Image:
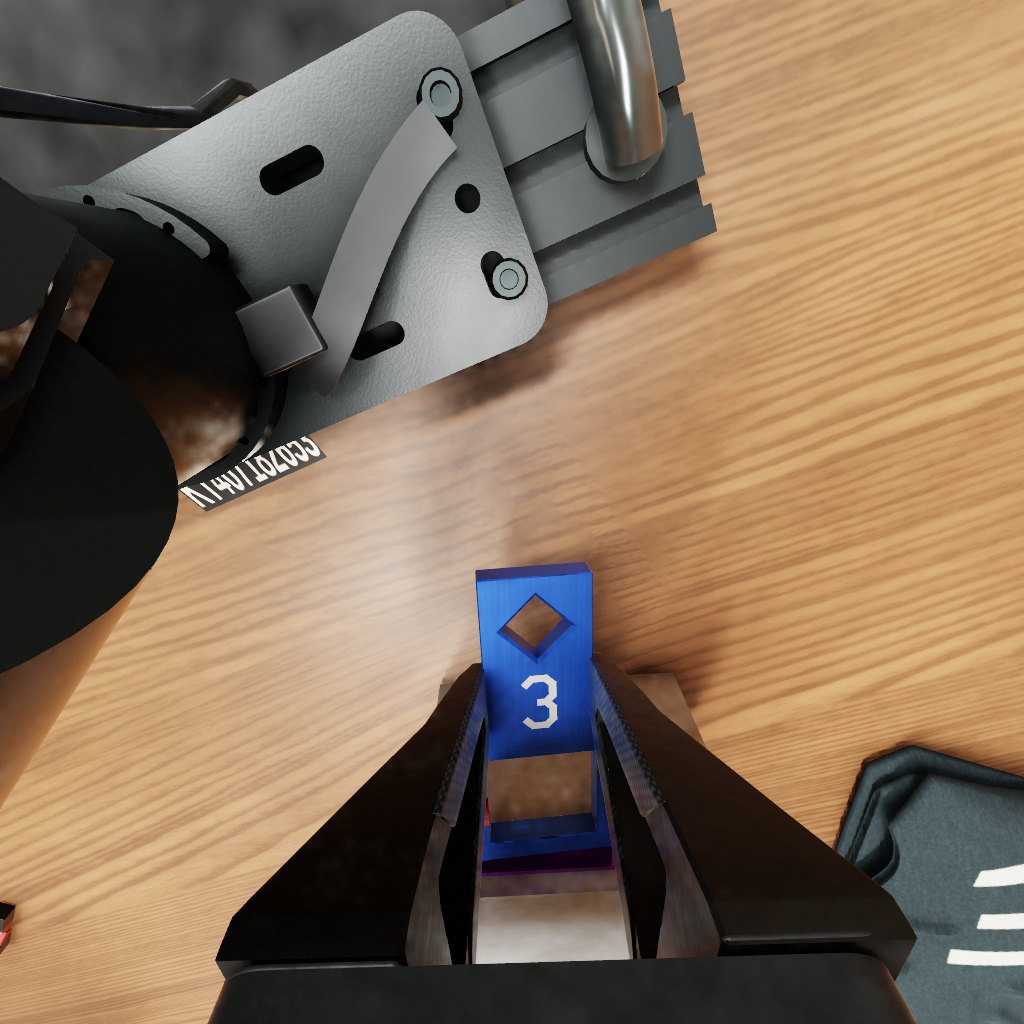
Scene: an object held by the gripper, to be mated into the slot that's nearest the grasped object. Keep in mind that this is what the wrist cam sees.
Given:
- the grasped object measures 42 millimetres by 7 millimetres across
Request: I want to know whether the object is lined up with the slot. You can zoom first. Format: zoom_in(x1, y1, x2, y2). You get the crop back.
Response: zoom_in(310, 500, 770, 960)
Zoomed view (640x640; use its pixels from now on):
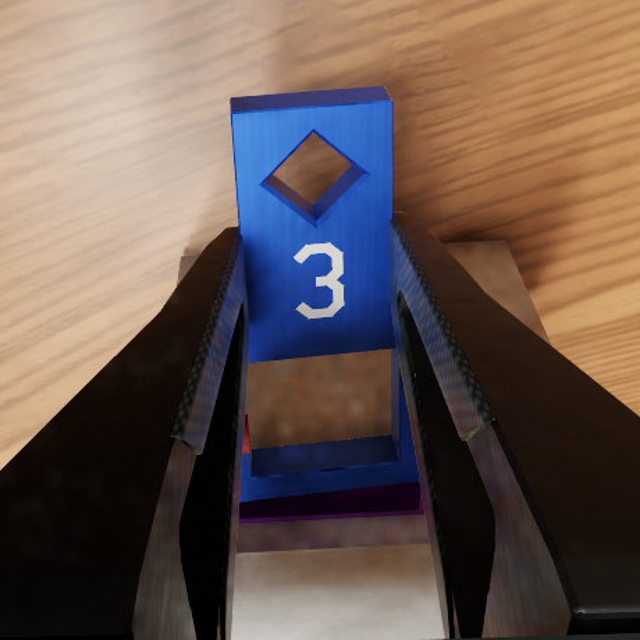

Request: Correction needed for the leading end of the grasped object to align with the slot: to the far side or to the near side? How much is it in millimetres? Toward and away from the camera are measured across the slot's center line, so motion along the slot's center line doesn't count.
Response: 0.5 mm to the near side

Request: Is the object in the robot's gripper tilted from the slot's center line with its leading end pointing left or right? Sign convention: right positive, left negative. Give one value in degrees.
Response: +0.5

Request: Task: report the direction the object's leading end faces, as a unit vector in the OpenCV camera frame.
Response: [0.05, 0.96, 0.29]

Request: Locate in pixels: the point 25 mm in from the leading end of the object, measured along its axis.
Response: (321, 380)

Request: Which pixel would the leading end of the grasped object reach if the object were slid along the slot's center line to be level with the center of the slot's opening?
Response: (325, 492)

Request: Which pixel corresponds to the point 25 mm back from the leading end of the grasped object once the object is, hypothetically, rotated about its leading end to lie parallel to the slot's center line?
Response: (322, 395)

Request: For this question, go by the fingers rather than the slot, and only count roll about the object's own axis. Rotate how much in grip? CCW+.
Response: -4.8°

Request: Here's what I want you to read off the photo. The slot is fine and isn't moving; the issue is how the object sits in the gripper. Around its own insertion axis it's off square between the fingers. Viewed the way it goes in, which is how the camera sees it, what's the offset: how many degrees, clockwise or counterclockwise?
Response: 4.8 degrees counterclockwise

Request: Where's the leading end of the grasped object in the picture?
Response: (324, 477)

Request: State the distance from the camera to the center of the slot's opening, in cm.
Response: 18.0 cm

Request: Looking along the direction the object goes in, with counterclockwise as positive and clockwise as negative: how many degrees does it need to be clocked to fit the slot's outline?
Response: -3.7°

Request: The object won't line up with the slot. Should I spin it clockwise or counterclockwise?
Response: Spin it 3.7° clockwise.

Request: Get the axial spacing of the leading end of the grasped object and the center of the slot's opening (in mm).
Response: 4.9

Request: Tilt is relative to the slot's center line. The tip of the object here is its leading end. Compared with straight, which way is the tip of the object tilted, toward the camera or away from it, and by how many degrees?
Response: Toward the camera, 7.9°

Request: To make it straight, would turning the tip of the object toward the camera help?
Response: No

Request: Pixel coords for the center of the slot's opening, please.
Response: (323, 494)
